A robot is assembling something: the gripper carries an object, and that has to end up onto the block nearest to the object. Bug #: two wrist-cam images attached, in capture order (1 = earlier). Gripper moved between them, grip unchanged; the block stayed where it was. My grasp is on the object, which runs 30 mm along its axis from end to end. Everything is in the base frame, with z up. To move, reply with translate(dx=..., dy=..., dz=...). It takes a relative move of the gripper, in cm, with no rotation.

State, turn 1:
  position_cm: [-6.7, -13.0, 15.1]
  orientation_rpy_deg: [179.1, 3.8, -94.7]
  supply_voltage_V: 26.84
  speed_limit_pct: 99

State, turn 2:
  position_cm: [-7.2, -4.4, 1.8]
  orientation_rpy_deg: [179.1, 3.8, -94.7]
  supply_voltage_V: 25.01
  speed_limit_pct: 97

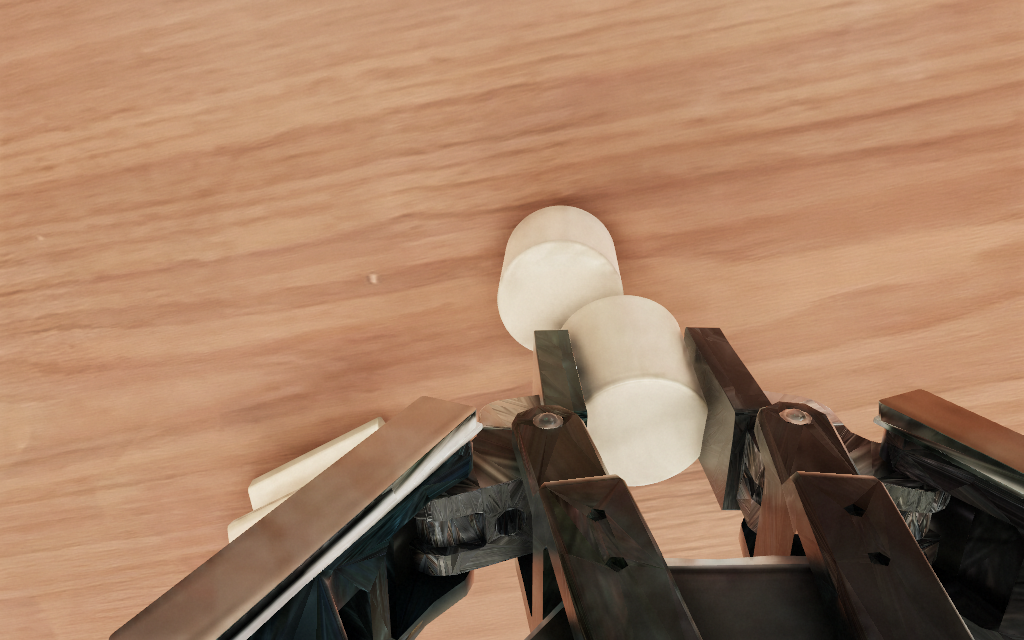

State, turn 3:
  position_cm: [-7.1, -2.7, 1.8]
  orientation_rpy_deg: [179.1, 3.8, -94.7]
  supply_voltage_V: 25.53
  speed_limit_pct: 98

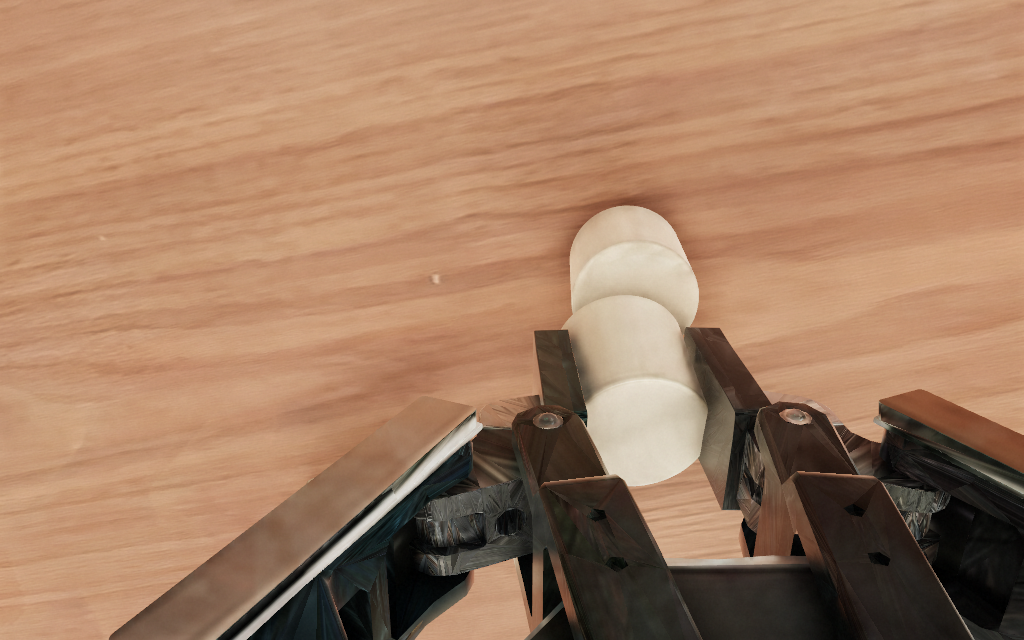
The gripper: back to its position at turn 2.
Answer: translate(dx=-0.1, dy=-1.7, dz=0.0)
